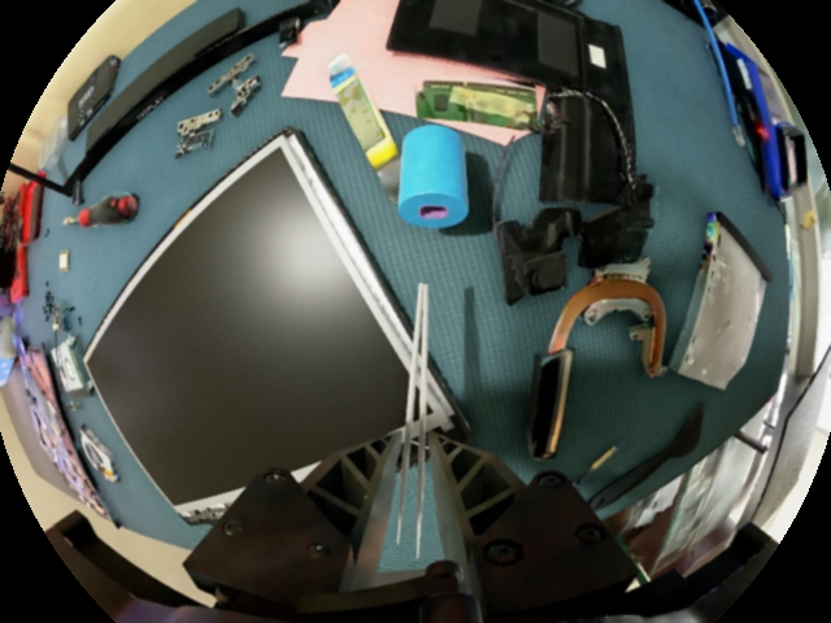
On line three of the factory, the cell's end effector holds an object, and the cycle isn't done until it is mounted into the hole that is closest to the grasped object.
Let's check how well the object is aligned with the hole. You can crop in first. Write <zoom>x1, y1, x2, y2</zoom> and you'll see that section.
<zoom>290, 180, 520, 410</zoom>
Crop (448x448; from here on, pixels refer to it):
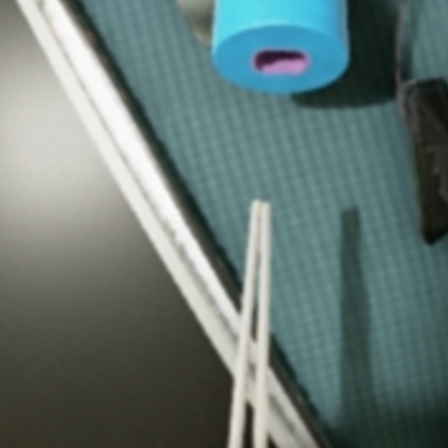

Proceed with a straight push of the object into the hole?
Not yet. Tilt the object's rear end 7 degrees nearer to the camera, pivoting on its leading end. Shift the object 3.4 mm to the right and 3.3 mm nearer to the camera. Then slide it straight in.
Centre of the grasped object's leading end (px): (261, 202)
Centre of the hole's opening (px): (280, 62)
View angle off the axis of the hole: 59 degrees
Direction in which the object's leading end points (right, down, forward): [0.05, -1.00, 0.08]
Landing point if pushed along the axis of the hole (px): (263, 69)
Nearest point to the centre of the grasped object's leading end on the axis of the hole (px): (279, 197)
